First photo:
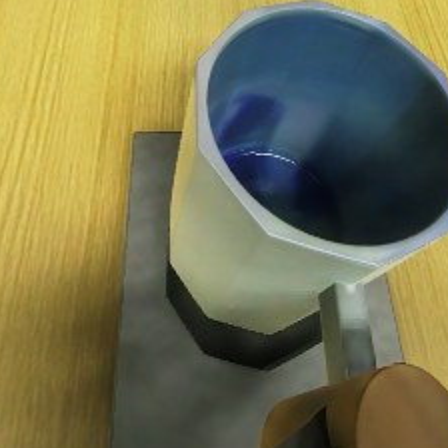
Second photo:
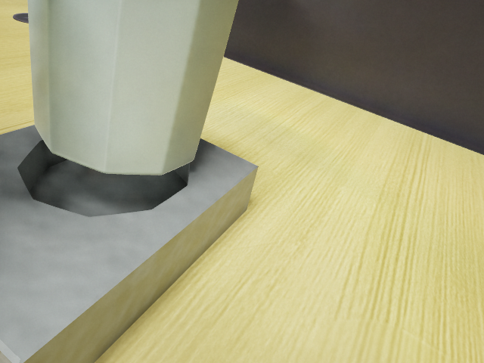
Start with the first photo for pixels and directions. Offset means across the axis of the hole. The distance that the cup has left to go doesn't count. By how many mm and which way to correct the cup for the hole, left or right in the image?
2.6 mm right
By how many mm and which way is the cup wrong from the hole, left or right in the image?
2.6 mm left
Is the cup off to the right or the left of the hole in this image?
The left
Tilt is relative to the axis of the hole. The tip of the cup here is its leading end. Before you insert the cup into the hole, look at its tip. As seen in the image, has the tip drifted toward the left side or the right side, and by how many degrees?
The left side, 3 degrees
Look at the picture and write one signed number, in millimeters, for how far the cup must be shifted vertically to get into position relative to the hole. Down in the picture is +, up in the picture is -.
+9.4 mm
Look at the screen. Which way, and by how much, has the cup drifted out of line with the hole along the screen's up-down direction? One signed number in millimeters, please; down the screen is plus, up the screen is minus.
-9.4 mm
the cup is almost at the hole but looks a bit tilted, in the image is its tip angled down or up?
its tip is angled down.
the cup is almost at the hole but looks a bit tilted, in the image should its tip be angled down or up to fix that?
its tip should be angled up.
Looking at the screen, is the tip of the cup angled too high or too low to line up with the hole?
Too low
